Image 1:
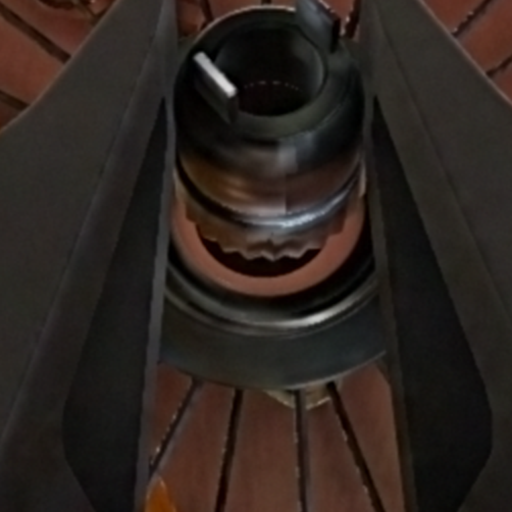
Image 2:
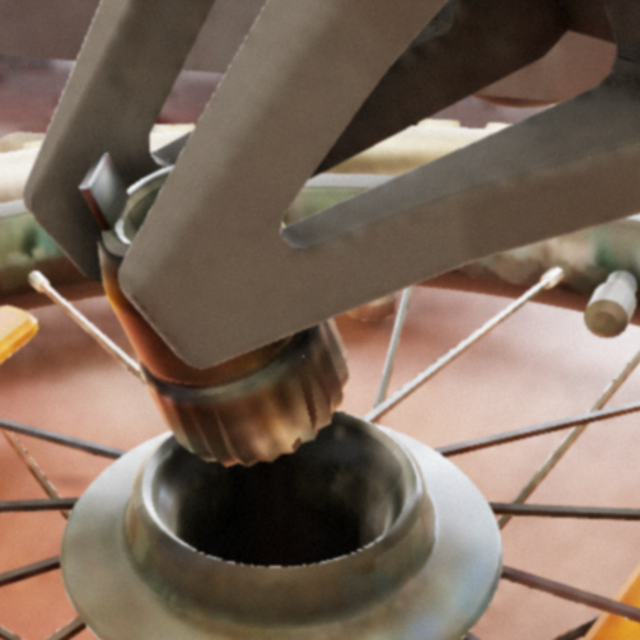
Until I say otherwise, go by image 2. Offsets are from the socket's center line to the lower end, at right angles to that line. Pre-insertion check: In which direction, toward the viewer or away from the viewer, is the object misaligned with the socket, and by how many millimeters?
Toward the viewer, 0.8 mm
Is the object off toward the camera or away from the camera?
toward the camera
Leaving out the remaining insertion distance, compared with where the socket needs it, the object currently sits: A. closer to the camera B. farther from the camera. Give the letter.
A
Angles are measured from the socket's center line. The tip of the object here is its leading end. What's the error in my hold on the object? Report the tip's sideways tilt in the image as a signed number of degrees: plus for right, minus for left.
18°
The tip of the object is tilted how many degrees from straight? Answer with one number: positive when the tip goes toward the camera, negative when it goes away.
-13°
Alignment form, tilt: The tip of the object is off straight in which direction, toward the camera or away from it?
The tip is off straight by 13° away from the camera.
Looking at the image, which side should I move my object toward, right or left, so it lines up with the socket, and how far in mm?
Right, 1.7 mm
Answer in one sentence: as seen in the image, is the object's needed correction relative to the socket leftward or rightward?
Its needed correction is rightward.
